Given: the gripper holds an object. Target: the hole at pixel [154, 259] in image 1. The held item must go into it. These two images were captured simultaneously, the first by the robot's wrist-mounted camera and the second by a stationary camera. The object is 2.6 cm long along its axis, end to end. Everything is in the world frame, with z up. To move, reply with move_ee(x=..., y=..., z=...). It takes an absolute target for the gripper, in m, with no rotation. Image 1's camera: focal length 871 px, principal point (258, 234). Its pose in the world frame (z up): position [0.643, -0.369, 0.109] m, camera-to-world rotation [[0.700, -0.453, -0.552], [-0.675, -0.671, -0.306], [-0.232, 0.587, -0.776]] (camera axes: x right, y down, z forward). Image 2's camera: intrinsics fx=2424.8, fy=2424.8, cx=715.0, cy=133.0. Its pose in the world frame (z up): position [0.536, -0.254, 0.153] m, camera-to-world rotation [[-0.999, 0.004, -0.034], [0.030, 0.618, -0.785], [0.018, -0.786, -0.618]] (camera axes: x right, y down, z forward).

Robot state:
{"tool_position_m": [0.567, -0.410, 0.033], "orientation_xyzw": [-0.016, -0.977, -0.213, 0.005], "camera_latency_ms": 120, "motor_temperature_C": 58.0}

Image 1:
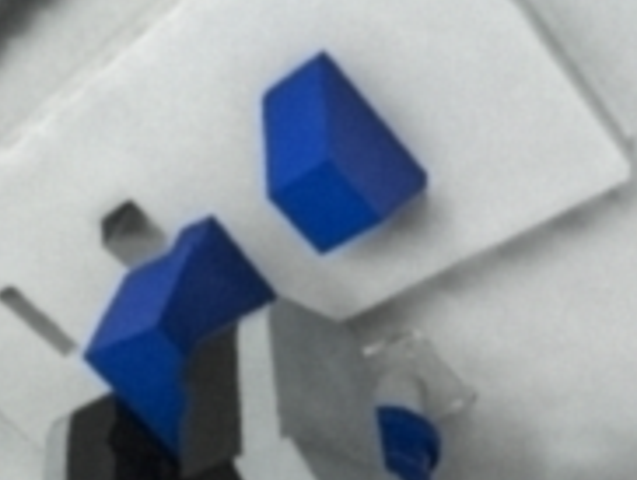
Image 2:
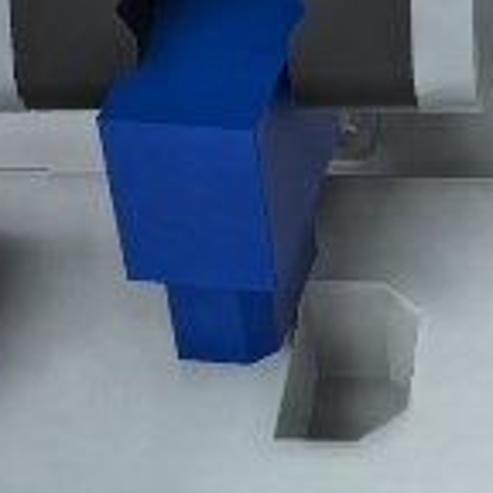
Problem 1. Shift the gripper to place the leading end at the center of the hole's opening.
move_ee(x=0.558, y=-0.403, z=0.033)
